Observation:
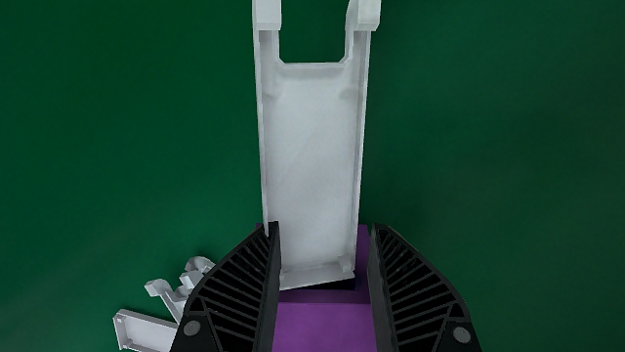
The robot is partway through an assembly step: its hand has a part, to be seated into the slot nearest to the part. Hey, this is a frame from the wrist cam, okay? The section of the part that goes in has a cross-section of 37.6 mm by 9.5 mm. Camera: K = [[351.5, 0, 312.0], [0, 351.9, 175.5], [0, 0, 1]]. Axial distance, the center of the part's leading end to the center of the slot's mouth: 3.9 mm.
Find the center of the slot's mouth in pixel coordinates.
(311, 280)

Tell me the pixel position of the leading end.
(311, 277)

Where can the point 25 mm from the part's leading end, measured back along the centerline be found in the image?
(312, 226)

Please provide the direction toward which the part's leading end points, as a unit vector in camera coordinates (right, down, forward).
[-0.01, 0.92, 0.40]

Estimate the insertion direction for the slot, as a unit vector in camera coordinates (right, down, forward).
[-0.01, 0.92, 0.39]

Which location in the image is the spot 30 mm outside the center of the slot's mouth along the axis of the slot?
(312, 220)

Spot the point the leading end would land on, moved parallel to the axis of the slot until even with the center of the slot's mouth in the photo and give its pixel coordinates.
(311, 284)

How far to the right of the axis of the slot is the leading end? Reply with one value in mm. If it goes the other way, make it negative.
0.1

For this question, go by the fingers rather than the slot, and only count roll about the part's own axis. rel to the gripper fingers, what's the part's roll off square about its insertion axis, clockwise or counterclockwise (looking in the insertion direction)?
counterclockwise

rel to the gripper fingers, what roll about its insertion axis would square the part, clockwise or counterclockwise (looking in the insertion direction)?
clockwise

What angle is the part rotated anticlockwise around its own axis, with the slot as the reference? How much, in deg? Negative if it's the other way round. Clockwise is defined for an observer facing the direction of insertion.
15

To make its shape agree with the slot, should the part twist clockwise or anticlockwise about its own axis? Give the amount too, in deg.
15° clockwise

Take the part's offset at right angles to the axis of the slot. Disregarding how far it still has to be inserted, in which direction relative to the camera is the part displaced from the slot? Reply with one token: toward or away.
toward
